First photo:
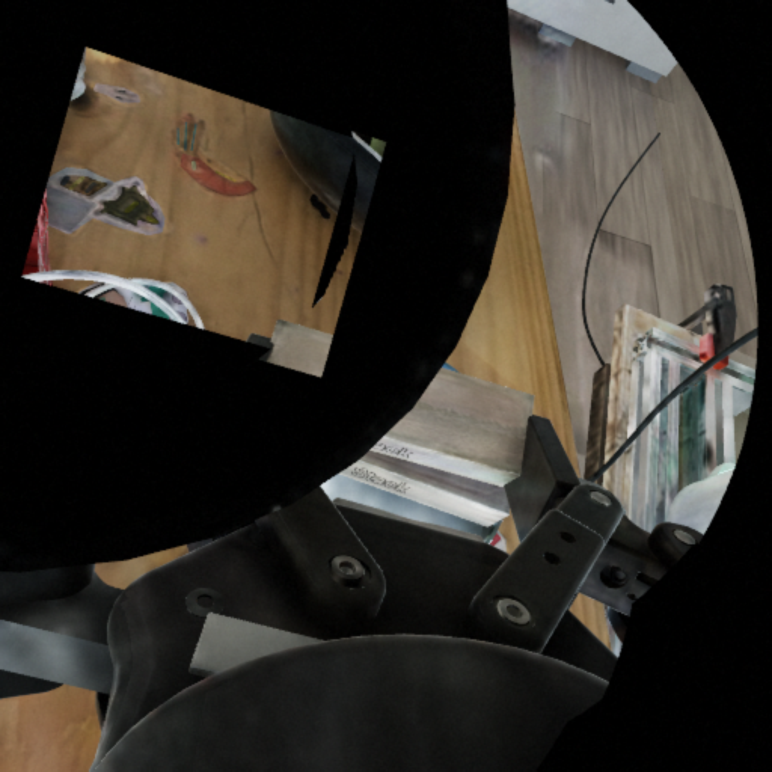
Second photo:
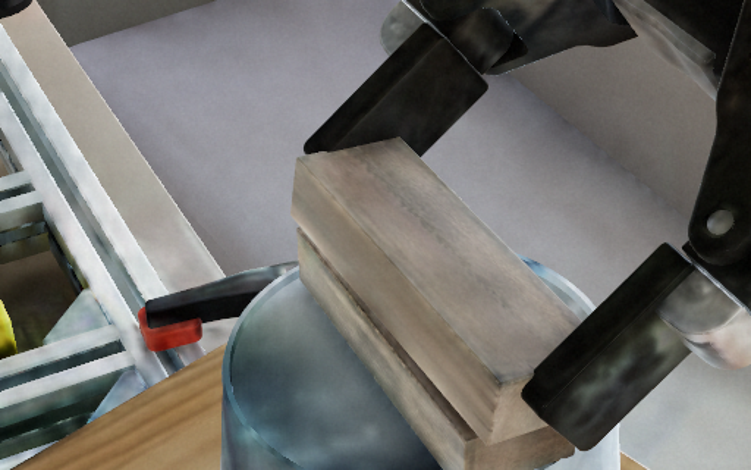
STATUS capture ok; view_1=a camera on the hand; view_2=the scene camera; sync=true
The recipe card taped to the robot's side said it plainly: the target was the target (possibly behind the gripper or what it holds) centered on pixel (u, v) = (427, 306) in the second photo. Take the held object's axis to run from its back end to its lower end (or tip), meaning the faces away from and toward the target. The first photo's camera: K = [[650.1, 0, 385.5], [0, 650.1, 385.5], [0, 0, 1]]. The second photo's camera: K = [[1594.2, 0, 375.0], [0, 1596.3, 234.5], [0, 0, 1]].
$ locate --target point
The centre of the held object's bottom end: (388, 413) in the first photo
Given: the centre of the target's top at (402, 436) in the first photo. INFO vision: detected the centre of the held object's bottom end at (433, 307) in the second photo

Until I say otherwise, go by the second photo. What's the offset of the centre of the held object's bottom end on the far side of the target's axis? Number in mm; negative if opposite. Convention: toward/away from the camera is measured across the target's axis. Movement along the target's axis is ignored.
-7
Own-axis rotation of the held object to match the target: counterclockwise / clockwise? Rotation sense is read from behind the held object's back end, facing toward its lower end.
Clockwise
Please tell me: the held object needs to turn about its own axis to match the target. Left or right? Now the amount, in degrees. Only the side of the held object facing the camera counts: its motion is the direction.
Left, 4 deg
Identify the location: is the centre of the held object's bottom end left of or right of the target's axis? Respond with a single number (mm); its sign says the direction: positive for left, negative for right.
-1
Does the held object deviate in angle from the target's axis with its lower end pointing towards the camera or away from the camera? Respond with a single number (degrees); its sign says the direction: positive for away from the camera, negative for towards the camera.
-1
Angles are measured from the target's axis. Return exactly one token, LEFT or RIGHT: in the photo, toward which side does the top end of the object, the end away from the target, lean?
RIGHT
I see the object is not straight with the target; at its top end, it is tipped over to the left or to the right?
It is tipped to the right.
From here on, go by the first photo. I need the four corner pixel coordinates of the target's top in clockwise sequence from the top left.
(294, 355), (521, 442), (510, 517), (266, 428)
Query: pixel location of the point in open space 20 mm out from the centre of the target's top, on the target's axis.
(426, 408)
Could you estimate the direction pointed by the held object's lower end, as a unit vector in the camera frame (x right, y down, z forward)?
[-0.22, 0.34, 0.91]
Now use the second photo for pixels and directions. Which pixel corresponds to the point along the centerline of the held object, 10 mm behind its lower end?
(440, 266)
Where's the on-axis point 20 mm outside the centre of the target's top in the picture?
(426, 226)
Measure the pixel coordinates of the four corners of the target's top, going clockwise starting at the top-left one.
(292, 226), (397, 193), (582, 400), (464, 444)
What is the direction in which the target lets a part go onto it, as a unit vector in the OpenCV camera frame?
[0.02, 0.80, 0.60]
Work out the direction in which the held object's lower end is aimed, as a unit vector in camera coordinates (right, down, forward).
[-0.12, 0.80, 0.58]
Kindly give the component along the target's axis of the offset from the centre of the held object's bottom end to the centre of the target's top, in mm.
6 mm
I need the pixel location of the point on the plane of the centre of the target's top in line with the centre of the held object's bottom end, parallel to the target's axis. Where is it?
(433, 329)
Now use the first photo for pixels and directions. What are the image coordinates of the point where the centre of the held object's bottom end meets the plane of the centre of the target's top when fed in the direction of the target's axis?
(382, 421)
